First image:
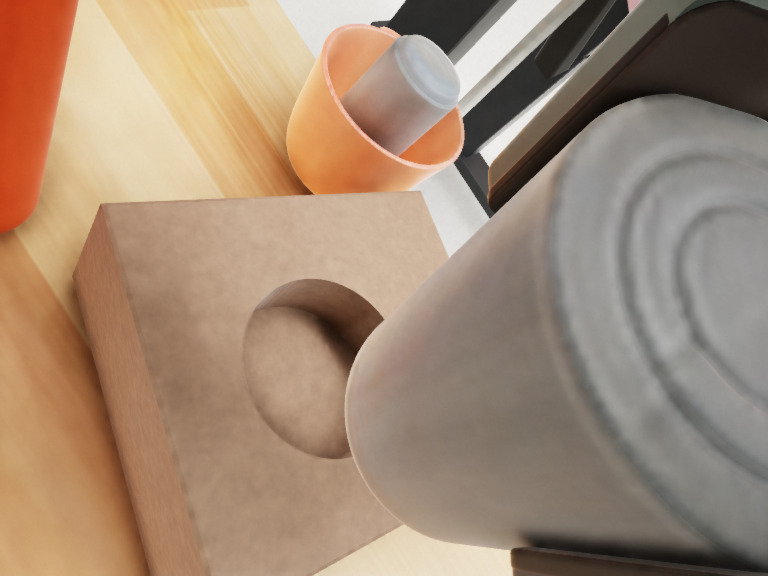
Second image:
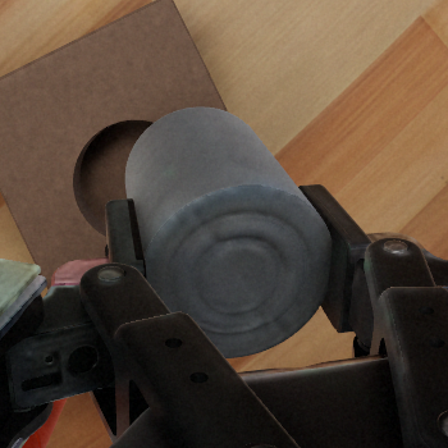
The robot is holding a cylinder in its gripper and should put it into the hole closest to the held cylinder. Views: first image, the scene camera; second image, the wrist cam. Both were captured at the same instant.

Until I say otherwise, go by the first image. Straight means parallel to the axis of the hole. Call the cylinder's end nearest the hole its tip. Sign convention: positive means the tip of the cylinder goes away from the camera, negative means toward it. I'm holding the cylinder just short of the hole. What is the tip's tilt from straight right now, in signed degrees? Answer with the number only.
17
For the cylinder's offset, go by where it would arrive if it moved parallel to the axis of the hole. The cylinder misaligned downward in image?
Yes
